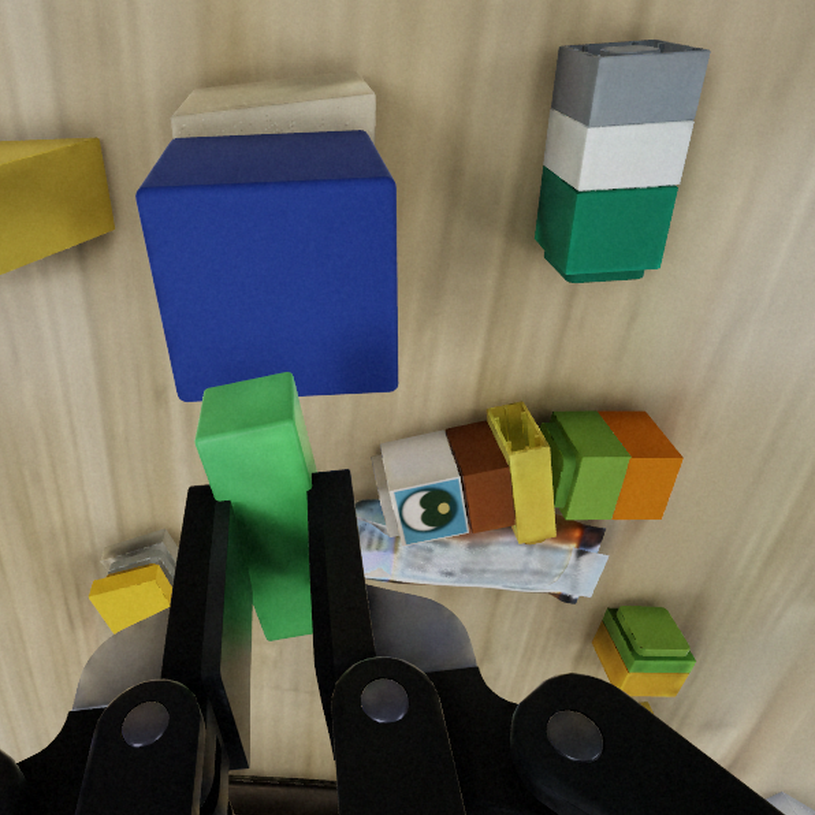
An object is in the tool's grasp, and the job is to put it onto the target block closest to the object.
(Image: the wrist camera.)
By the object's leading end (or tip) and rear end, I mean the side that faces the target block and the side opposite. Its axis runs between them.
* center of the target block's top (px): (278, 302)
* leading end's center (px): (278, 486)
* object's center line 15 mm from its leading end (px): (279, 544)
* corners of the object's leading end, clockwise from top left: (201, 387), (291, 368), (343, 568), (268, 582)
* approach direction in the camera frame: [-0.04, -0.51, 0.86]
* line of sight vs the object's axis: 40°
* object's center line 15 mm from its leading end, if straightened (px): (279, 545)
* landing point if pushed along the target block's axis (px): (276, 387)

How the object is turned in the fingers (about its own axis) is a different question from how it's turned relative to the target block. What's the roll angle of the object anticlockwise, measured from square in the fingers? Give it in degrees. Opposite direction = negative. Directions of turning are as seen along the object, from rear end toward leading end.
5

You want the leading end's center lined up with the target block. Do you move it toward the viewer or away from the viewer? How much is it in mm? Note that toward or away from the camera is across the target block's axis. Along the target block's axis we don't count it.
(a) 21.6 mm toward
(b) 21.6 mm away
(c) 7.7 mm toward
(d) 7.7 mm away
a

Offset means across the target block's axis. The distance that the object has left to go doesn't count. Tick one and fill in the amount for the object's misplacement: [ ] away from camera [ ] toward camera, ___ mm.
Away from camera, 21.6 mm

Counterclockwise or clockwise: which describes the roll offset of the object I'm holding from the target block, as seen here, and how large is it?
Counterclockwise, 7°.

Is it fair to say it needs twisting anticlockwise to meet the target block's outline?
No

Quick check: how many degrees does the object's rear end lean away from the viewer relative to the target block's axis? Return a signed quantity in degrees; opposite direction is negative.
0

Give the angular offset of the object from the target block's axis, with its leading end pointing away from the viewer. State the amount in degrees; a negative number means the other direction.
0

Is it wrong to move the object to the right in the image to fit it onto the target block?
No
